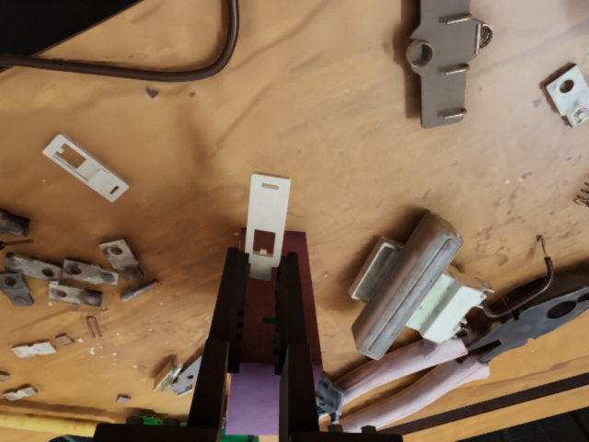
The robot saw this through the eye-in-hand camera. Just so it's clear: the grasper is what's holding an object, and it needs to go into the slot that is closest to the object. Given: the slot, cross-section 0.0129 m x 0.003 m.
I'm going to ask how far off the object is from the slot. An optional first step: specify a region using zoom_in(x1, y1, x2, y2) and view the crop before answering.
zoom_in(170, 140, 410, 380)
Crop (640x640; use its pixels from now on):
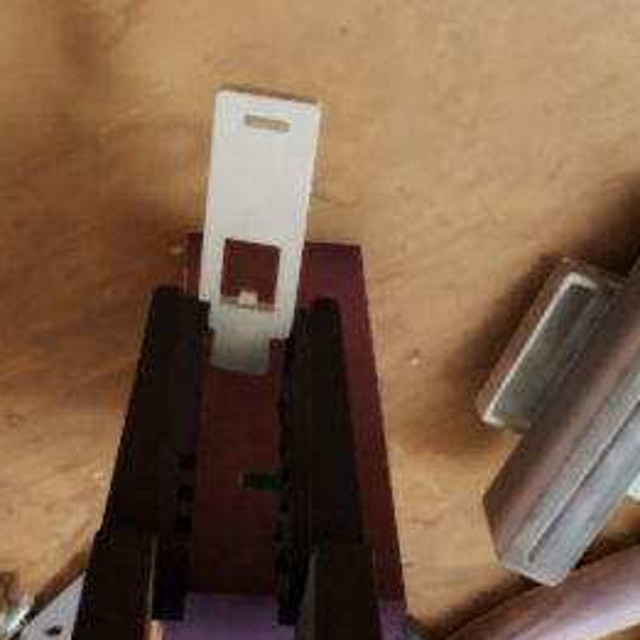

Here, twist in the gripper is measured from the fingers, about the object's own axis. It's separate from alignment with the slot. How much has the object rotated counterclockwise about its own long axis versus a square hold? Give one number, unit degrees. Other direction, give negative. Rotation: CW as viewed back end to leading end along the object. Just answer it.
-9

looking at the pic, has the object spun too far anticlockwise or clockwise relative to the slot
clockwise

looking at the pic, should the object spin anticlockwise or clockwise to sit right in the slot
anticlockwise

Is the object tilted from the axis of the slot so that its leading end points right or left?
right

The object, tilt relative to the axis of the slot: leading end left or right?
right

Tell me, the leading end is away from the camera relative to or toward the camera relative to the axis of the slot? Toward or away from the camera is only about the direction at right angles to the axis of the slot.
away

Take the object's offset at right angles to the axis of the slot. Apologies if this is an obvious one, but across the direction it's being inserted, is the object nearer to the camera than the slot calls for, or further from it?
further

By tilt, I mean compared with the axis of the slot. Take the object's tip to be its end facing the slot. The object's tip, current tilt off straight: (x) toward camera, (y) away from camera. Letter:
x

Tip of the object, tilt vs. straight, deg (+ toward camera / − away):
8°
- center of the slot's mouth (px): (288, 482)
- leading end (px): (239, 366)
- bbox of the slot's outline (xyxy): [242, 471, 334, 493]
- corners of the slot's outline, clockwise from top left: (242, 471), (333, 476), (334, 493), (242, 488)
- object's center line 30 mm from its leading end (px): (261, 164)
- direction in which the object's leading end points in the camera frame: [-0.13, 0.87, 0.47]
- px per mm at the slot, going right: 7.1
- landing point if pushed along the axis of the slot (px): (227, 457)
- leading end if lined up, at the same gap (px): (305, 391)
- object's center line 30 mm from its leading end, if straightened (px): (265, 182)
